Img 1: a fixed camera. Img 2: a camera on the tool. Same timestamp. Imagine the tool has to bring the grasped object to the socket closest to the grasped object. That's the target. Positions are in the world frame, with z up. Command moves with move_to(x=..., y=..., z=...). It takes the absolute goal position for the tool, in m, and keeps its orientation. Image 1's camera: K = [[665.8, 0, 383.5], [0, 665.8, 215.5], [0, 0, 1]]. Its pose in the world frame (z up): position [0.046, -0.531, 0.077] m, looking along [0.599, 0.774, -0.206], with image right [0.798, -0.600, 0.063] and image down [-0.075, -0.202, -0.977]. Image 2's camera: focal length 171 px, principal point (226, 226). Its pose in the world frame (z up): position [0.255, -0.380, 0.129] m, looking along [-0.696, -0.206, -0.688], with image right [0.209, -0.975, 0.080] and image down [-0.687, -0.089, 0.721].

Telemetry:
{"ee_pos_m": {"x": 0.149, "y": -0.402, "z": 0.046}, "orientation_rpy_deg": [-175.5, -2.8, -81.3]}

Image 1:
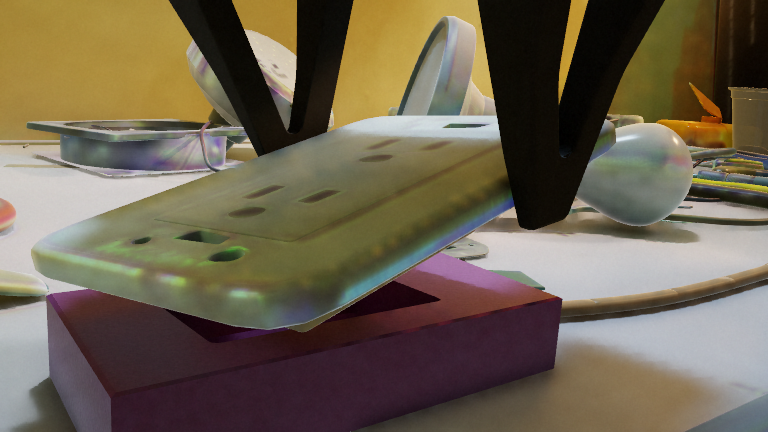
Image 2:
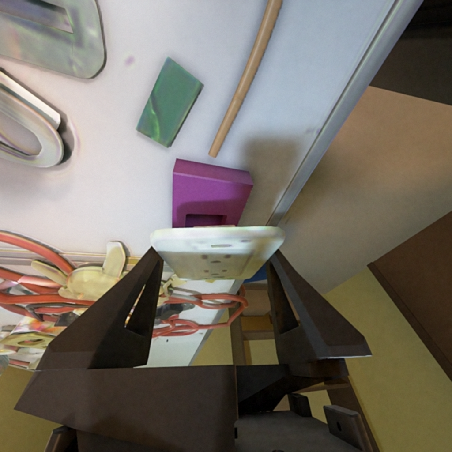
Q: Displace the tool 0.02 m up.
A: move_to(x=0.149, y=-0.402, z=0.066)
